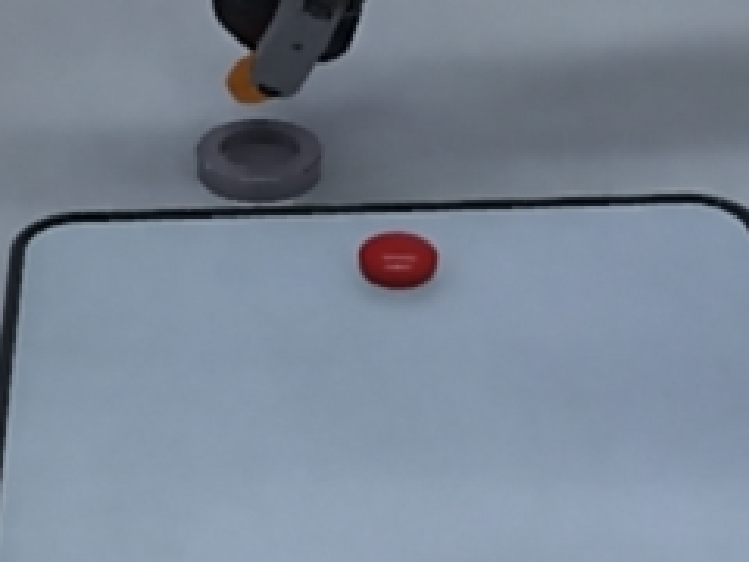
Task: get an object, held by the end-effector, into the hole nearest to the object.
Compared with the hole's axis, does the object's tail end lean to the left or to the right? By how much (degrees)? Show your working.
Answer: Leading end at (265, 83)
10 mm back along its center line: (257, 62)
If it were straight, that would be at (266, 60)
The difference has a component of 8.7 px to the left
At about 2.49 px/mm, that's 8.7 / 2.49 = 3.5 mm
Its tail end leans asin(3.5 / 10) = 20° that way, so its leading end points to the right
Answer: left, 20°
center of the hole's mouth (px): (259, 147)
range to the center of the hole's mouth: 67.4 cm
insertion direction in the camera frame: [0.01, 0.73, 0.68]
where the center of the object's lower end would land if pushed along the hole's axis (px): (265, 148)
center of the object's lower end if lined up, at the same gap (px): (259, 83)
